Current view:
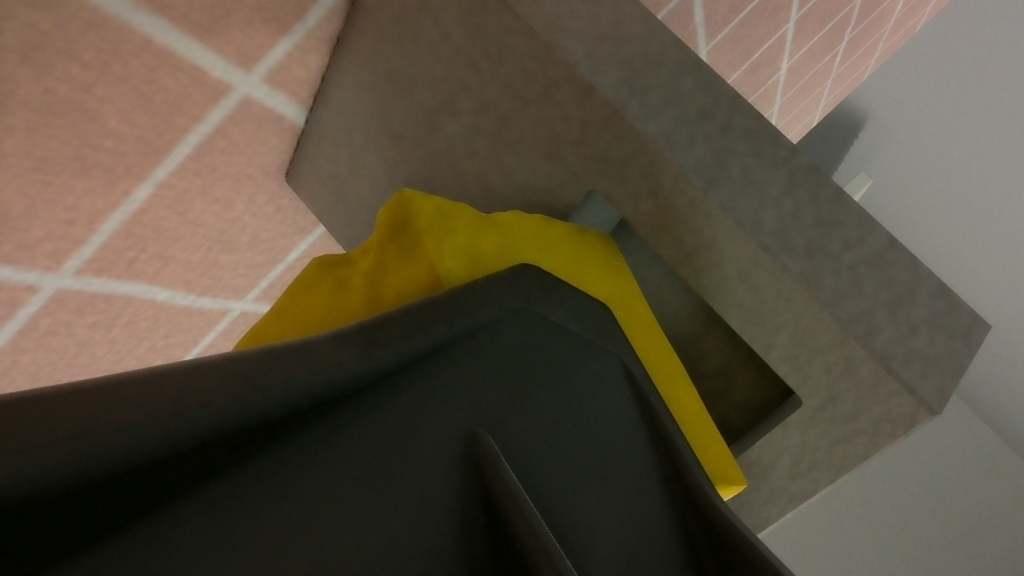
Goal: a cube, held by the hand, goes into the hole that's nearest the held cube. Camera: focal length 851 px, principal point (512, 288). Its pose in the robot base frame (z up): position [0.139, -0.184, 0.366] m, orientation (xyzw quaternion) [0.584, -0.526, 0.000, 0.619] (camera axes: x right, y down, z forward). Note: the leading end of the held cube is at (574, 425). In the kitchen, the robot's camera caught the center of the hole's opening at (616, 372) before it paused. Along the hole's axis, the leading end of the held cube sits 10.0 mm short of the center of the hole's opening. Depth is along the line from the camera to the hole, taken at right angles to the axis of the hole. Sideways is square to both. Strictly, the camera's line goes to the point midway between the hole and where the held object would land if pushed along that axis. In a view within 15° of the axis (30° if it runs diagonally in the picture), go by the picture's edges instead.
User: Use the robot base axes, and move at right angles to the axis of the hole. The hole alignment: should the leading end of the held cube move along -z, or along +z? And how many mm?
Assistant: 2 mm -z
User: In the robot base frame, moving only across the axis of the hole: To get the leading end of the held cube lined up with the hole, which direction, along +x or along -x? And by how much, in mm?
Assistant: 2 mm +x
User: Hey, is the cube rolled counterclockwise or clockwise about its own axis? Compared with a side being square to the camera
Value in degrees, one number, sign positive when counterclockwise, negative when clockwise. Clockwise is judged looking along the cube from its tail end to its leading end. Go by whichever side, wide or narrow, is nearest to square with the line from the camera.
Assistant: +32.5
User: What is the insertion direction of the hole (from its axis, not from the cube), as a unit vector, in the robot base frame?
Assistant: [0.00, -1.00, 0.00]
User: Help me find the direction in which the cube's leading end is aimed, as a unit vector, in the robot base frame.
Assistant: [-0.26, -0.89, 0.37]
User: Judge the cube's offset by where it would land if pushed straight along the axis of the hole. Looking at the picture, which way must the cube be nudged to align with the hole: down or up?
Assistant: Up
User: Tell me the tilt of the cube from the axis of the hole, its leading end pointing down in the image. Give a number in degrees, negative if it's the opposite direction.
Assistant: +23.3
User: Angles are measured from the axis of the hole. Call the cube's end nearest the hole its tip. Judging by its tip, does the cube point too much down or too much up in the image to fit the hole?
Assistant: down
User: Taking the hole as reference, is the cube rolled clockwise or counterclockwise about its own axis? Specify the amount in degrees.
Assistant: 3.8° clockwise
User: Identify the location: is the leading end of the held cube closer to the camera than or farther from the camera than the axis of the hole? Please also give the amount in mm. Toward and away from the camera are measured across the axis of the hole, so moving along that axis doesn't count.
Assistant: 2 mm farther
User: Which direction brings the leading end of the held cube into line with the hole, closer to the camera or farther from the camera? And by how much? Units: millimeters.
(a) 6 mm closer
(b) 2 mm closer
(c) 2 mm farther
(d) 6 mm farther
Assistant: b
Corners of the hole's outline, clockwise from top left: (592, 185), (805, 403), (637, 537), (473, 349)
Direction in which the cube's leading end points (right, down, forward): [0.67, 0.14, 0.73]
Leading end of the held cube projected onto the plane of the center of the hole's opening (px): (617, 392)
